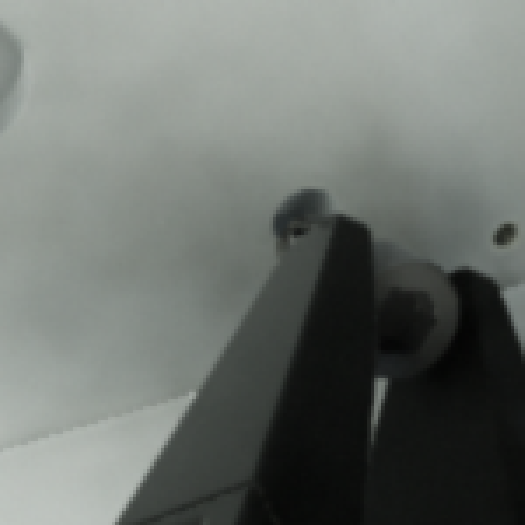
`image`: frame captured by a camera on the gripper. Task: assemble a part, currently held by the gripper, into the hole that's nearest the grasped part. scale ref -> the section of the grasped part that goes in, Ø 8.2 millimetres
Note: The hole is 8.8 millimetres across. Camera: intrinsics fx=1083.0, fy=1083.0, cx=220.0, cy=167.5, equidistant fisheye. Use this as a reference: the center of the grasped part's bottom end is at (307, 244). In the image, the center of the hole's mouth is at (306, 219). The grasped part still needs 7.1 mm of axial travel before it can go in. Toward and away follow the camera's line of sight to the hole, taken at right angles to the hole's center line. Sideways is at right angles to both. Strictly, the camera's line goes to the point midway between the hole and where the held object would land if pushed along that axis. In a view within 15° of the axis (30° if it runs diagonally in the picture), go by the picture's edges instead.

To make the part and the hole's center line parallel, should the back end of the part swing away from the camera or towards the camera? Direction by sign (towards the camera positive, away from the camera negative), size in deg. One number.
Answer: -13

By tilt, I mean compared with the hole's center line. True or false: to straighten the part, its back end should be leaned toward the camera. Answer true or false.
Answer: false

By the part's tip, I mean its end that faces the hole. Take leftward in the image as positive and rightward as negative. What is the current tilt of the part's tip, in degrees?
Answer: 9°

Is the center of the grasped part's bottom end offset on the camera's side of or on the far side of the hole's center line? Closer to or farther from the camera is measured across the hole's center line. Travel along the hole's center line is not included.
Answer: camera's side

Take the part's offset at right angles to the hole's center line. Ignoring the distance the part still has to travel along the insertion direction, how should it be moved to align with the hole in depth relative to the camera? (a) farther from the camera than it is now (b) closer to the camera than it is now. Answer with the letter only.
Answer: a
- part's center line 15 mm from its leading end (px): (355, 282)
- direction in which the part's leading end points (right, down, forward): [-0.28, -0.22, 0.94]
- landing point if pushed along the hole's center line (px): (289, 215)
